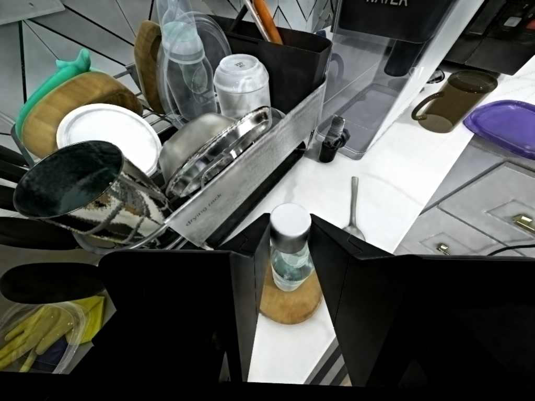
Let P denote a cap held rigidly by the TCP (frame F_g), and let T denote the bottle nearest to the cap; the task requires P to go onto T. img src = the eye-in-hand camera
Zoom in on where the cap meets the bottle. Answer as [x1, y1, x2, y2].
[260, 180, 360, 280]
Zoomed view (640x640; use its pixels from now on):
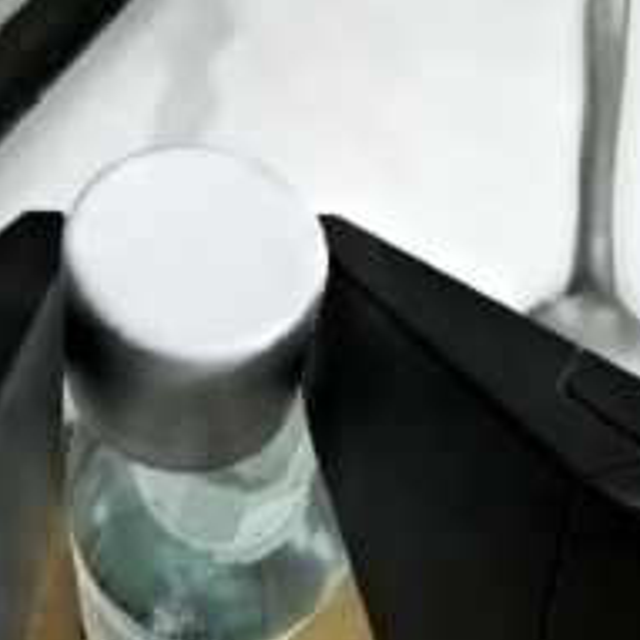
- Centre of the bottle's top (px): (237, 418)
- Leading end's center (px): (180, 364)
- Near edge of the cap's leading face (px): (150, 470)
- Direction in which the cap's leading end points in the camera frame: [0.04, 0.66, 0.75]
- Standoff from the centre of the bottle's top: 4 mm
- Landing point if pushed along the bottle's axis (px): (178, 377)

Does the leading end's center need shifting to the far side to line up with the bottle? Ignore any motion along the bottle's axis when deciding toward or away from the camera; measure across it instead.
No

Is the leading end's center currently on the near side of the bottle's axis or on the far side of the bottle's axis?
Far side

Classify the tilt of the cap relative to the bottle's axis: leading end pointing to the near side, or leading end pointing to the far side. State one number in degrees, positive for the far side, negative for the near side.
-10.2

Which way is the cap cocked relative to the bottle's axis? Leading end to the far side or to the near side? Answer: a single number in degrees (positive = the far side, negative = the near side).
-10.2

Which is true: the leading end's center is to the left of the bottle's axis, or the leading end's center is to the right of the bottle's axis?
Left

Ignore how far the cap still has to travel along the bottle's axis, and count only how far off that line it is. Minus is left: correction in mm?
7 mm

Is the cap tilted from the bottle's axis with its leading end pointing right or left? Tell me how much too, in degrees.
Right, 2.3°

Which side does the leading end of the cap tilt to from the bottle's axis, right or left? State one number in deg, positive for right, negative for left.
2.3
